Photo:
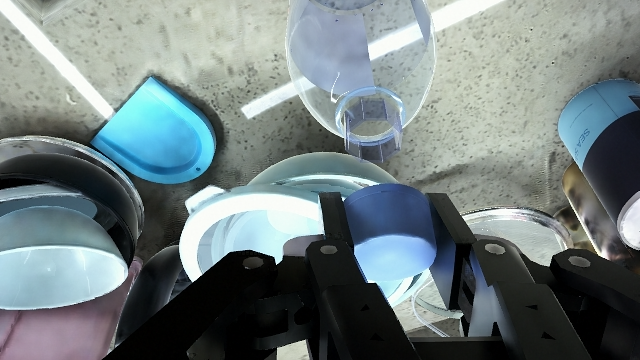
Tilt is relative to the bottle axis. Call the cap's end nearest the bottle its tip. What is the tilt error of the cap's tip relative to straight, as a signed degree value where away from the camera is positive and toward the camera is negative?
-10°
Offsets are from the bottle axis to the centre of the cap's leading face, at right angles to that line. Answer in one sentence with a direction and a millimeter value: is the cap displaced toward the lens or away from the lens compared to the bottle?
It is displaced 6.7 mm toward the lens.
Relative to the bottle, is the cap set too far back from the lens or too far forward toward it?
Too far forward toward the lens, 6.7 mm.
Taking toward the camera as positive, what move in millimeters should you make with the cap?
-6.7 mm
